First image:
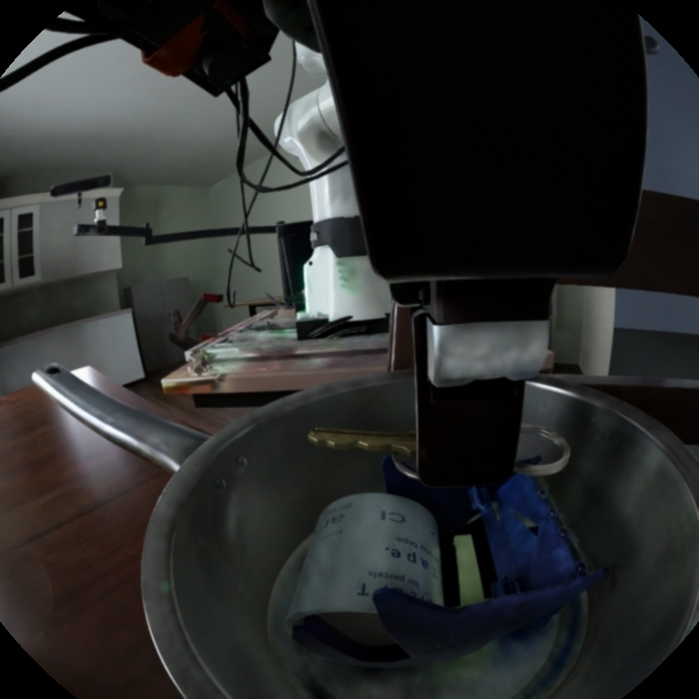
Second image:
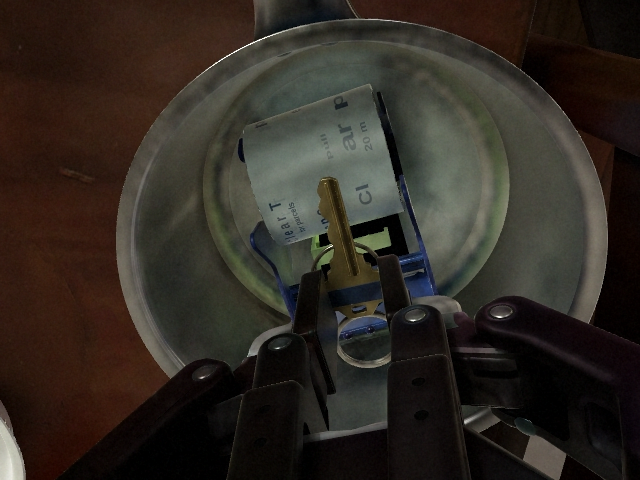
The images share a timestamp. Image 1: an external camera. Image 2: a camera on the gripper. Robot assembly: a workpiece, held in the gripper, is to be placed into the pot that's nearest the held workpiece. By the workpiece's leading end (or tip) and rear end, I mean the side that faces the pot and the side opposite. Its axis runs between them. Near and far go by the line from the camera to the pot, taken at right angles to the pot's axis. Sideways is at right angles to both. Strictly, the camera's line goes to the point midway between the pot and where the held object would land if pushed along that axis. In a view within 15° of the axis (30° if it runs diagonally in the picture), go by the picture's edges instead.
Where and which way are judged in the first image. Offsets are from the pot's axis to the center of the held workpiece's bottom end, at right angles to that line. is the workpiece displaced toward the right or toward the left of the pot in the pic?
toward the right
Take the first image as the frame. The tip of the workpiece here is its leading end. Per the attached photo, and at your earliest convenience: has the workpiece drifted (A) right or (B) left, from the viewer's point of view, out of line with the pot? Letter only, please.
A
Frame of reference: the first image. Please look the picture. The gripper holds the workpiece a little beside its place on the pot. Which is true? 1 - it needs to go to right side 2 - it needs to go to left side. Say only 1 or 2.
2
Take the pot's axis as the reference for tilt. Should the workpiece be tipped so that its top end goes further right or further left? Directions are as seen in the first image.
left
